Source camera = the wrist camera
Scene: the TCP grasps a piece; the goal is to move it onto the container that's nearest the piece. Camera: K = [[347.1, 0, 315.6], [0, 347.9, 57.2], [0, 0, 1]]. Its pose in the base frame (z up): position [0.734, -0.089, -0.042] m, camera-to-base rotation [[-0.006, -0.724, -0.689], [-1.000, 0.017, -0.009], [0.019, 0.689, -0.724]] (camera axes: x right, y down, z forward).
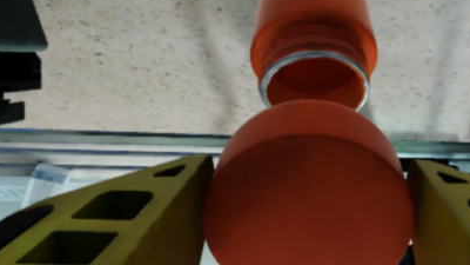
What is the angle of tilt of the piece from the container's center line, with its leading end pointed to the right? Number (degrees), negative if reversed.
1
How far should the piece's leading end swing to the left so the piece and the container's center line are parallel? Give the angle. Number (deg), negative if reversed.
1
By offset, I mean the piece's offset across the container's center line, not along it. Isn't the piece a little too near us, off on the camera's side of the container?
Yes
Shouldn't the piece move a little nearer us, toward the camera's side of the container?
No
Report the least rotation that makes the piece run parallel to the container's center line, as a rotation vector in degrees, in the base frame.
[0, -25, 0]
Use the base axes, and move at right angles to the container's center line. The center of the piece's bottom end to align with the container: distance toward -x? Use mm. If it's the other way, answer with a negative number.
5.6
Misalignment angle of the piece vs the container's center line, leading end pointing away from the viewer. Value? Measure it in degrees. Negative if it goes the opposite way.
25
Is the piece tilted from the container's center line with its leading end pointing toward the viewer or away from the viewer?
away
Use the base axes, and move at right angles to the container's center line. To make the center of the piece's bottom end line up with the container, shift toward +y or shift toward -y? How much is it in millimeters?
-y, 2.1 mm
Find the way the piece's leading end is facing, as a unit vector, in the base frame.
[-0.43, -0.01, -0.90]
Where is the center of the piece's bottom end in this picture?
[309, 178]
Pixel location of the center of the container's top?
[314, 93]
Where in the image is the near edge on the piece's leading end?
[308, 98]
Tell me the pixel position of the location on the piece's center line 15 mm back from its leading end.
[308, 217]
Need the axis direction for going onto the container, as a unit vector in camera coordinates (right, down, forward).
[-0.02, -0.69, 0.72]
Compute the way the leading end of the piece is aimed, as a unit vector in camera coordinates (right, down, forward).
[-0.01, -0.32, 0.95]
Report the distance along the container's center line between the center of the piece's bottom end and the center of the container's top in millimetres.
36.4 mm
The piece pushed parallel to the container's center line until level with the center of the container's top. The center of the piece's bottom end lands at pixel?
[308, 83]
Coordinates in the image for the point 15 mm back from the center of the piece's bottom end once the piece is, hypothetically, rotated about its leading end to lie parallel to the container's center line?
[309, 233]
